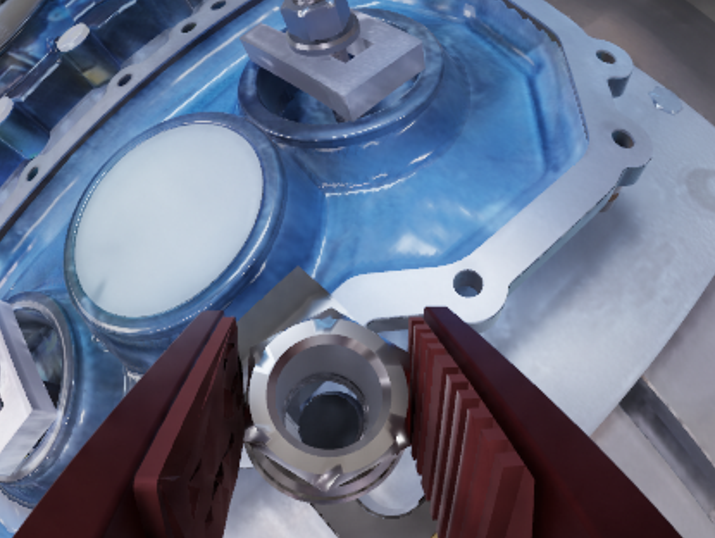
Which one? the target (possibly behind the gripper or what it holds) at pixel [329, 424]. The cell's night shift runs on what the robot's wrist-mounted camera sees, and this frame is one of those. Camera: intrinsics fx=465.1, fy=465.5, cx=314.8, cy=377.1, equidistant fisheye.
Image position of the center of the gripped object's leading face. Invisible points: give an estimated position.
(324, 420)
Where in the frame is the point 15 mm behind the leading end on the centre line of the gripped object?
(327, 406)
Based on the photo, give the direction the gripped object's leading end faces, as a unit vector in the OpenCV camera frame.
[0.00, 0.23, 0.97]
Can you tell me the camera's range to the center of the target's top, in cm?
9.5 cm
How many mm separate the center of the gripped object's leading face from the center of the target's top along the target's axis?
Unclear from nearly end-on: roughly 2 to 13 mm. A side view would help.
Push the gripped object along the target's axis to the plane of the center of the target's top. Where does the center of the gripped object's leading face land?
(331, 423)
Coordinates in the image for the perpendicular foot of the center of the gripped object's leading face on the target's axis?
(322, 421)
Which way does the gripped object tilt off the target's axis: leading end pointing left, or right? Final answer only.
left
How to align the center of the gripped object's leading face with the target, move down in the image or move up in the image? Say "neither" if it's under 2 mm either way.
neither
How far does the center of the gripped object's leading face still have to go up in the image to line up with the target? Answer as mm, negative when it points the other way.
-0.3
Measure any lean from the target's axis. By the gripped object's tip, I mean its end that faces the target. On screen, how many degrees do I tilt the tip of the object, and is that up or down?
2°, up
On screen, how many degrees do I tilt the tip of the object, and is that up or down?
2°, up
